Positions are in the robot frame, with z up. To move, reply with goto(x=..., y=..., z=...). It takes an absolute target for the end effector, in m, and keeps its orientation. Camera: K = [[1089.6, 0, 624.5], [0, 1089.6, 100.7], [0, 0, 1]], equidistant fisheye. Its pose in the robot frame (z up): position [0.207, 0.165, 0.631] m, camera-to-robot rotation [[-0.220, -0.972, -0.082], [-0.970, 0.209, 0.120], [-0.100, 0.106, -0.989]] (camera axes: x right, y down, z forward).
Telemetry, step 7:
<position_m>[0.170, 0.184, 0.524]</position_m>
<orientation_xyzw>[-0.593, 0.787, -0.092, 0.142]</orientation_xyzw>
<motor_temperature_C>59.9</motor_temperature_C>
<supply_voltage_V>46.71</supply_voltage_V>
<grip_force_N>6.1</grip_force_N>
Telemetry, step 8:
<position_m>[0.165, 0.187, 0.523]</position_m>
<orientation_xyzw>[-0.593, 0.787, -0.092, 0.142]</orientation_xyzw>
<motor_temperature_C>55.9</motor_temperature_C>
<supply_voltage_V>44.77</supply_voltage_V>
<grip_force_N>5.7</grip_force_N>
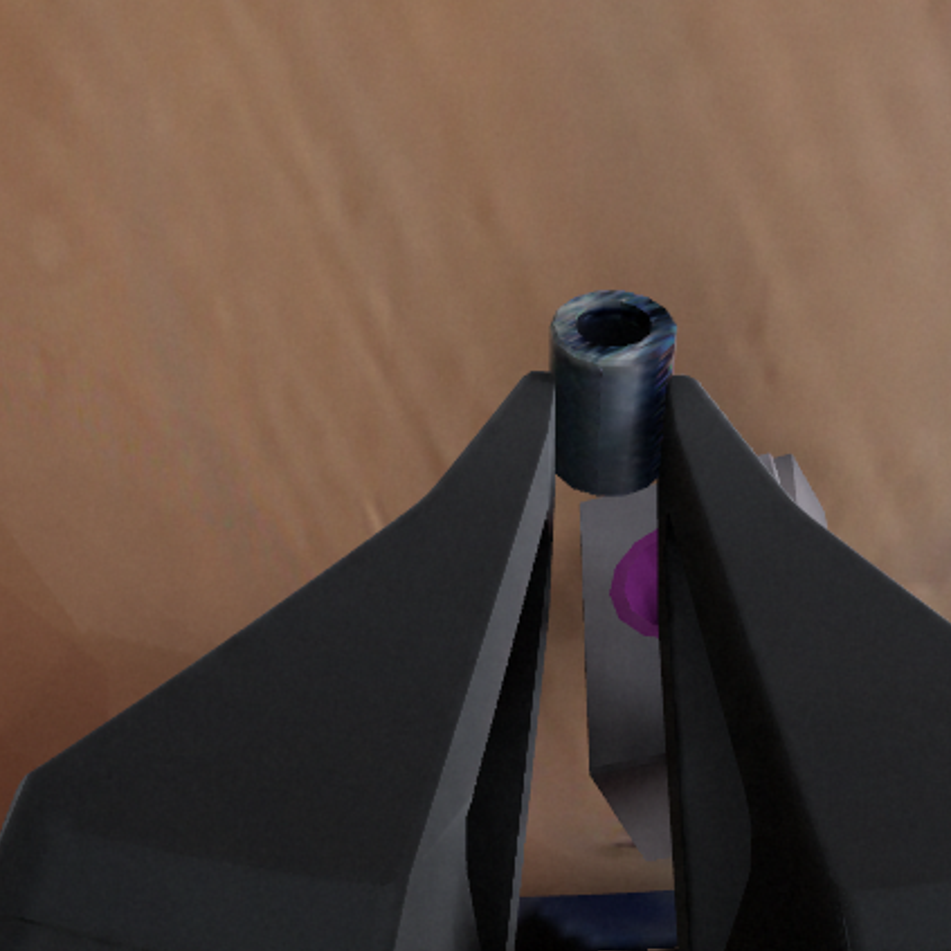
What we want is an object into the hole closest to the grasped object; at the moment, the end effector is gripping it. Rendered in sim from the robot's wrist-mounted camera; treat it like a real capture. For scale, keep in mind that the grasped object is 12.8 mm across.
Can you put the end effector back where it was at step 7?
goto(x=0.170, y=0.184, z=0.524)
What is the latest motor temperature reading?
55.9 C
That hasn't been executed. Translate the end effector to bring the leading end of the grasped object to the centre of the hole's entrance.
goto(x=0.146, y=0.182, z=0.518)
